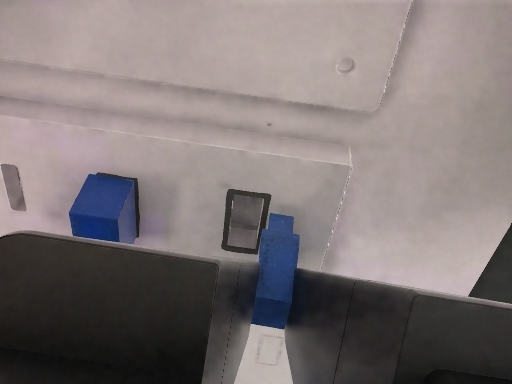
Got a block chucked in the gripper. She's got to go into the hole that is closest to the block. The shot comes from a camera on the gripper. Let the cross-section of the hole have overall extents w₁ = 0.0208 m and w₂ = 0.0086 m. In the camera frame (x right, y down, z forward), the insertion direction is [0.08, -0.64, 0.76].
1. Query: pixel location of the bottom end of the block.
(276, 240)

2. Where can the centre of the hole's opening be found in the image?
(244, 223)

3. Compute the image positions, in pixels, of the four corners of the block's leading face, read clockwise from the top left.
(269, 212), (294, 216), (282, 267), (259, 263)

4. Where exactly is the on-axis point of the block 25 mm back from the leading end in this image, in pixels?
(270, 309)

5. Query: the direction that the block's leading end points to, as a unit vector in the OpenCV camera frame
[0.08, -0.58, 0.81]

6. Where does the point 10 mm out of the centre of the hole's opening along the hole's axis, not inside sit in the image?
(241, 249)

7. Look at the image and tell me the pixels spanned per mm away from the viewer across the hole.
2.6

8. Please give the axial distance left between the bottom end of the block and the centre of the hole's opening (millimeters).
3.8 mm

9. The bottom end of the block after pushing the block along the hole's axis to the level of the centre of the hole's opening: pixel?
(277, 231)

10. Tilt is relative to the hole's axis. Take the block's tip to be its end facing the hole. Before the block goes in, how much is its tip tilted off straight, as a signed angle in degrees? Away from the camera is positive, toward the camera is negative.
+5°

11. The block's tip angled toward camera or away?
away

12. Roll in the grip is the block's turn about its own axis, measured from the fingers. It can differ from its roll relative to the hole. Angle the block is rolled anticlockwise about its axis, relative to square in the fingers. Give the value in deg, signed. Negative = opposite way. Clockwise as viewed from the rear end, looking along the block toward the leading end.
0

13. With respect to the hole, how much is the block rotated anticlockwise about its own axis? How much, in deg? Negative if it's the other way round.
-1

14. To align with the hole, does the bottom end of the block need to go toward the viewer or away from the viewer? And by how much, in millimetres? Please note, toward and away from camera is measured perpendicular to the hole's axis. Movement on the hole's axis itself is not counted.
Toward, 1.5 mm

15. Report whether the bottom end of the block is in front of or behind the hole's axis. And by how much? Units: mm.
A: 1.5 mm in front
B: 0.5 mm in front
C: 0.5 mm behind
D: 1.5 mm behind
D

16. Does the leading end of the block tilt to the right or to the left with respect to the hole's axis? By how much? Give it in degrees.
0°

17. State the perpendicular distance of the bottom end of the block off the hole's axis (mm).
9.3 mm
